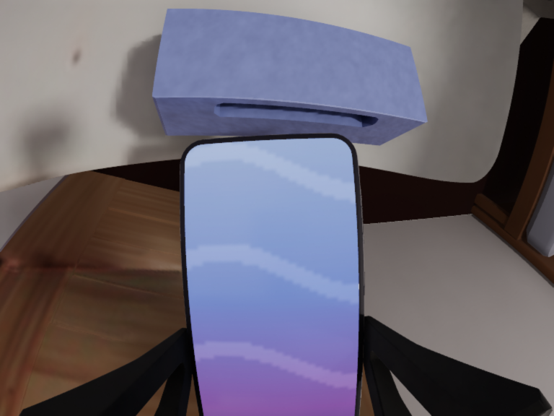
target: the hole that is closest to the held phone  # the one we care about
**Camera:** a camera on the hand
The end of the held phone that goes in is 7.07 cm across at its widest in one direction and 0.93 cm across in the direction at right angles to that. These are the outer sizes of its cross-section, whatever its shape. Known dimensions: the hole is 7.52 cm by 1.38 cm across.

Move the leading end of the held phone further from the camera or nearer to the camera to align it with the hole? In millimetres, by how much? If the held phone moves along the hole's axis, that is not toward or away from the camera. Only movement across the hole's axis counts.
9 mm further
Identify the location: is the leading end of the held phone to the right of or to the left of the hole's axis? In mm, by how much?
15 mm left
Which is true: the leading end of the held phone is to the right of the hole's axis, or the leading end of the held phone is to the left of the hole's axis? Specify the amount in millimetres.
15 mm left
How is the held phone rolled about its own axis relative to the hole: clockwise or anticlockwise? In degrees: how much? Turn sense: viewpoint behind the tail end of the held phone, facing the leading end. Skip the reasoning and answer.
15.2° anticlockwise
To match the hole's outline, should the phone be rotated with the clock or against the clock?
with
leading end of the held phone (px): (267, 136)
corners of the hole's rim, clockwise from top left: (215, 102), (382, 118), (367, 127), (213, 116)
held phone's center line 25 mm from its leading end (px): (269, 199)
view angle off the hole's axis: 66.7°
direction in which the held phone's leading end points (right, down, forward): [-0.04, -1.00, 0.08]
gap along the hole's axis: 12 mm
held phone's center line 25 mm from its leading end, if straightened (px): (269, 198)
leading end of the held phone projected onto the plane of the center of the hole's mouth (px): (266, 107)
